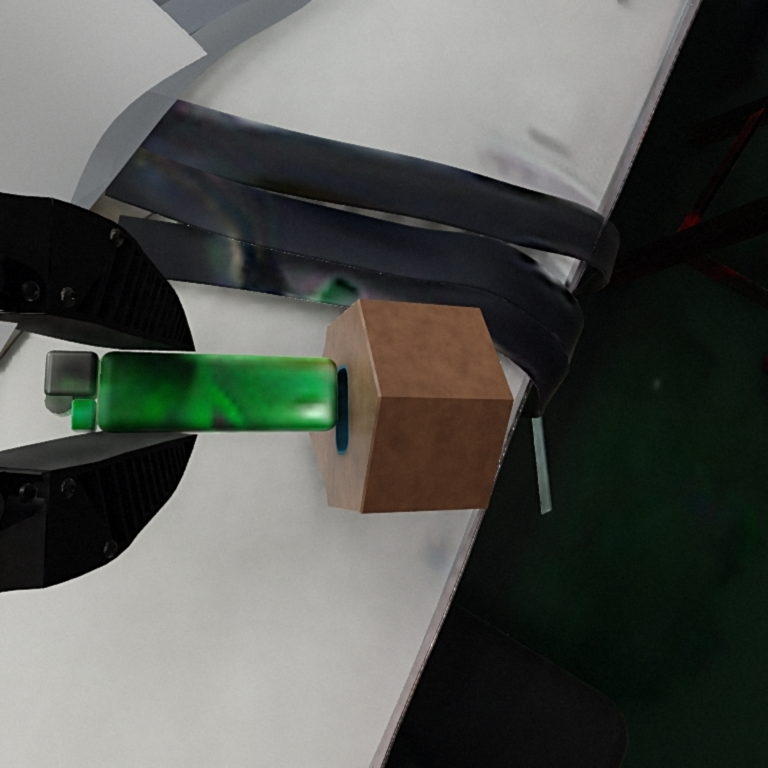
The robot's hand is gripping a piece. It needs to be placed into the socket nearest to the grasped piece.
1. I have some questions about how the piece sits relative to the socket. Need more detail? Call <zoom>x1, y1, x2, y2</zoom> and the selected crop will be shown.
<zoom>120, 220, 470, 570</zoom>
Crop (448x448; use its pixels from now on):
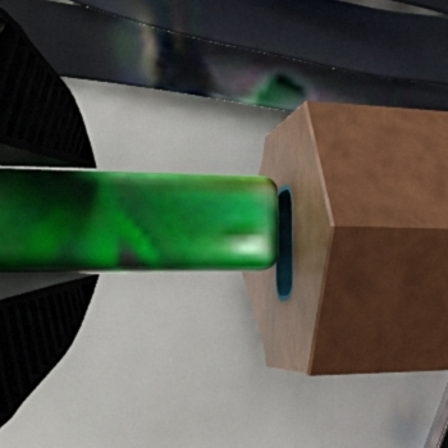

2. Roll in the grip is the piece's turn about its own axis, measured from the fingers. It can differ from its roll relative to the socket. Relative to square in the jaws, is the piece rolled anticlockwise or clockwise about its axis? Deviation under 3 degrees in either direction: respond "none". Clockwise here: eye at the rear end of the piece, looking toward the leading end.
Anticlockwise

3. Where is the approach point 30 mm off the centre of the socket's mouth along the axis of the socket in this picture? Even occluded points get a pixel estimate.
[159, 240]

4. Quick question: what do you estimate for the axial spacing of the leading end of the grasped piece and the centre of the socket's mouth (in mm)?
1.9 mm

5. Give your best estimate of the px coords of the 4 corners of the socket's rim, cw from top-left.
[275, 195], [291, 186], [292, 295], [276, 297]

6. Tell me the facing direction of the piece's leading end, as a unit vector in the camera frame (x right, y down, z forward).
[0.94, 0.03, 0.33]

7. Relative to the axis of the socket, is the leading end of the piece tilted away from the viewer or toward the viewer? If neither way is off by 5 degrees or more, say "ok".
ok

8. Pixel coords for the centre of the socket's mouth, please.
[283, 242]

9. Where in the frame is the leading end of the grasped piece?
[276, 224]

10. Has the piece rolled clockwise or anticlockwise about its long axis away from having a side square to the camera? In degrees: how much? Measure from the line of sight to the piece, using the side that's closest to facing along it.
Anticlockwise, 10 degrees

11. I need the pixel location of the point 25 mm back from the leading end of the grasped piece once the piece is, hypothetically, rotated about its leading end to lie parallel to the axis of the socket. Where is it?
[173, 221]

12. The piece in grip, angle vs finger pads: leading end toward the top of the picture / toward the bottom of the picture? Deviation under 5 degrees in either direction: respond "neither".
neither

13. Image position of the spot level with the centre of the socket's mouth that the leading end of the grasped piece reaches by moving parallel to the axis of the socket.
[283, 224]
